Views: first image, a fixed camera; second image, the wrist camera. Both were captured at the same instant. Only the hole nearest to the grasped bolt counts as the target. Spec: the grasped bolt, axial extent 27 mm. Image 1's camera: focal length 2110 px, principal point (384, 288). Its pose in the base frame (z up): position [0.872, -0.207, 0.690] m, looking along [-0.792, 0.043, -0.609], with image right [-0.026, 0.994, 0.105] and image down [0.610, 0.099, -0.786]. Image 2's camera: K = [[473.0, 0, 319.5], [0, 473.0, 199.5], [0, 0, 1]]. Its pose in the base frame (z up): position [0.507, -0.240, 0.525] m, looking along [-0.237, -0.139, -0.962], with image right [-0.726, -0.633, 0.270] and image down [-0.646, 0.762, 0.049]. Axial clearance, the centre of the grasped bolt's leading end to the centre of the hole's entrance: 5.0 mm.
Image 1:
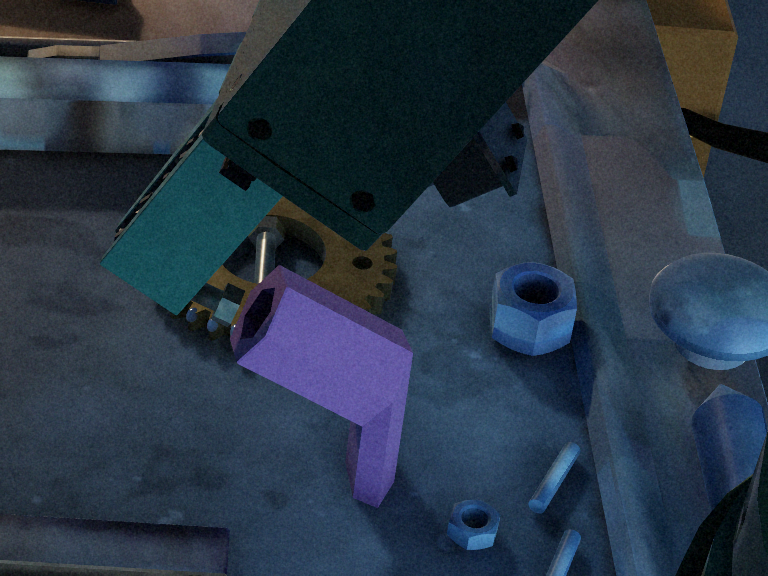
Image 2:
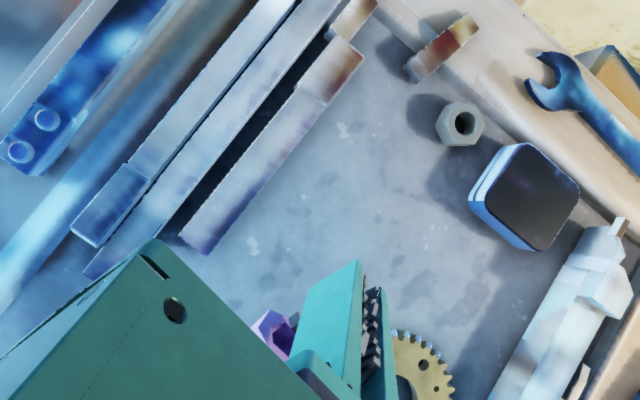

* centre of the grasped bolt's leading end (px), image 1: (236, 308)
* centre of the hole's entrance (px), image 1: (257, 313)
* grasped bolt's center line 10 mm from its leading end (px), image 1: (202, 293)
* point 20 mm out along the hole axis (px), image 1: (193, 280)
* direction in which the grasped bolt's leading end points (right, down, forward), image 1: [0.90, 0.42, 0.13]
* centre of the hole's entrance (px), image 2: (286, 339)
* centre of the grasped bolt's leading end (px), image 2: (297, 329)
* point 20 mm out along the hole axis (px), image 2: (318, 309)
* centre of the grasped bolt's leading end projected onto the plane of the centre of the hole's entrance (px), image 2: (289, 336)
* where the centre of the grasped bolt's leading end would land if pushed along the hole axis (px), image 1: (252, 317)
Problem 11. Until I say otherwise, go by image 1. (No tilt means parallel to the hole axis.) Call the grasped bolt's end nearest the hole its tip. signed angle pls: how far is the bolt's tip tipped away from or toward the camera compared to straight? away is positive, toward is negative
-15°
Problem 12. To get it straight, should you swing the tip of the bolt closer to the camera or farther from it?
farther
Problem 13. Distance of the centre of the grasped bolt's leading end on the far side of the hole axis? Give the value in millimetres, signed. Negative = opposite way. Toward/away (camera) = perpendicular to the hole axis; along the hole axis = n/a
2.3
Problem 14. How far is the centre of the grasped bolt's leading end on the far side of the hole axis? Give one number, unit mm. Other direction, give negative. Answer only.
2.3
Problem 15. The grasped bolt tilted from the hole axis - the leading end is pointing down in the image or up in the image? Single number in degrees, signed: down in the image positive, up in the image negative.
-3
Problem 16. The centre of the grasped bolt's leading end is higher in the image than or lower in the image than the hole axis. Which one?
lower
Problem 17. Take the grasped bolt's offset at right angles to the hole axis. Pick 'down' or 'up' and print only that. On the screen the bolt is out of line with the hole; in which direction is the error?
down
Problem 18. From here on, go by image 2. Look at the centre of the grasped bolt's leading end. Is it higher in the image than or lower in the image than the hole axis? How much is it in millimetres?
higher, 0.1 mm
